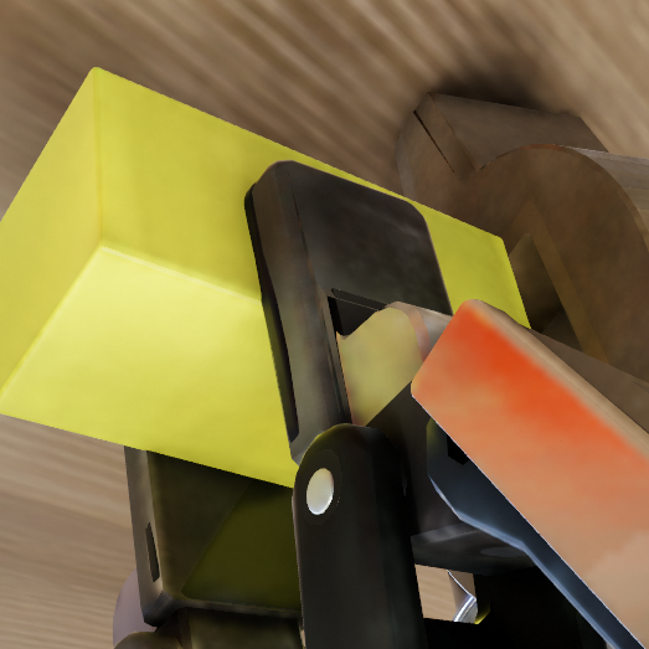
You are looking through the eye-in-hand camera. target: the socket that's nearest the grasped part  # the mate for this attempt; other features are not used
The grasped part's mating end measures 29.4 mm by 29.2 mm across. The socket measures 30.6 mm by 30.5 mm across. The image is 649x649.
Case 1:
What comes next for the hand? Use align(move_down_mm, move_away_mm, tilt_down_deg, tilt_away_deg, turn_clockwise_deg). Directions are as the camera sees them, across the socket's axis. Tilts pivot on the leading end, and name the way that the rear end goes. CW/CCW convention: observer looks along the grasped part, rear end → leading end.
align(0.2, 0.6, 13, 4, 1)
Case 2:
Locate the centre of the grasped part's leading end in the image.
[459, 378]
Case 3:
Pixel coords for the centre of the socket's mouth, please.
[510, 381]
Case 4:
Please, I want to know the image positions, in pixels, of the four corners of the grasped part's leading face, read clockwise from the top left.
[503, 233], [555, 400], [415, 524], [381, 360]
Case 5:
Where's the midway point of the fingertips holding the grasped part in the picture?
[265, 290]
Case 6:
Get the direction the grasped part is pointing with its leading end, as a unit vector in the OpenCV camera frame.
[0.80, 0.25, 0.54]
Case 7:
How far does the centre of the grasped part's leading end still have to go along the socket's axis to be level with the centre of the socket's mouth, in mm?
8.9 mm
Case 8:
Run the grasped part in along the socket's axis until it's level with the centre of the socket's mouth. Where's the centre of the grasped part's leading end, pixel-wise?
[513, 380]
